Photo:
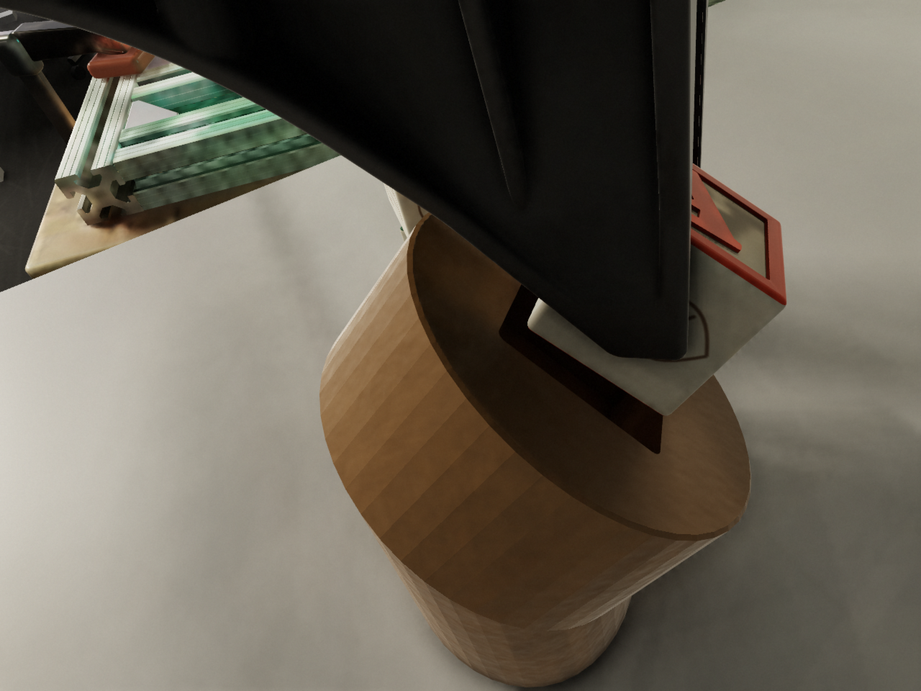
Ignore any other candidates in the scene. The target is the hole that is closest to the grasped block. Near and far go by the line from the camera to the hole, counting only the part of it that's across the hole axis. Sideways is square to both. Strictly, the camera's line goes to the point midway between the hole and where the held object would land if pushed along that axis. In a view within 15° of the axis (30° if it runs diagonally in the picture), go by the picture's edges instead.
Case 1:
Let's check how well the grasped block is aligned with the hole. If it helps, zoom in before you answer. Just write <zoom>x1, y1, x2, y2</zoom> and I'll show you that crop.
<zoom>340, 140, 790, 590</zoom>
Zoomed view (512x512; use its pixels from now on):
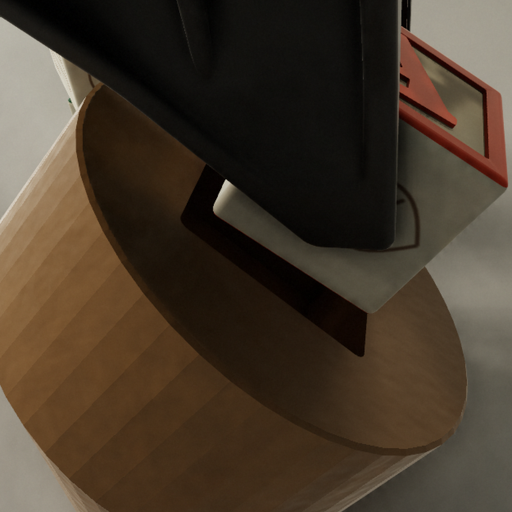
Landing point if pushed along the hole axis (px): [286, 233]
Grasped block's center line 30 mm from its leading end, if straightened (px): [437, 84]
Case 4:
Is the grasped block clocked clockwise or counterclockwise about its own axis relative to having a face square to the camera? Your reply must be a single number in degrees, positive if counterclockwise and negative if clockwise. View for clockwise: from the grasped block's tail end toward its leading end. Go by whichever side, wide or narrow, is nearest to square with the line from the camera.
+14.2
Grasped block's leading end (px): [304, 215]
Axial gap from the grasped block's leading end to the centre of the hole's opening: 0.005 m
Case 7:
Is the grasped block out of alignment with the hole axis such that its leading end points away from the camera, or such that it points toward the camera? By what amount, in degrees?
Away, 6.1°
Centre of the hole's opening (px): [286, 234]
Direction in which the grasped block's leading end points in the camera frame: [-0.45, 0.63, 0.63]
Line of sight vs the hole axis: 63.3°
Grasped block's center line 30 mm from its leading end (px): [424, 81]
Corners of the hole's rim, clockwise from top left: [221, 128], [372, 244], [364, 361], [178, 221]
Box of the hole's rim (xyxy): [178, 128, 372, 361]
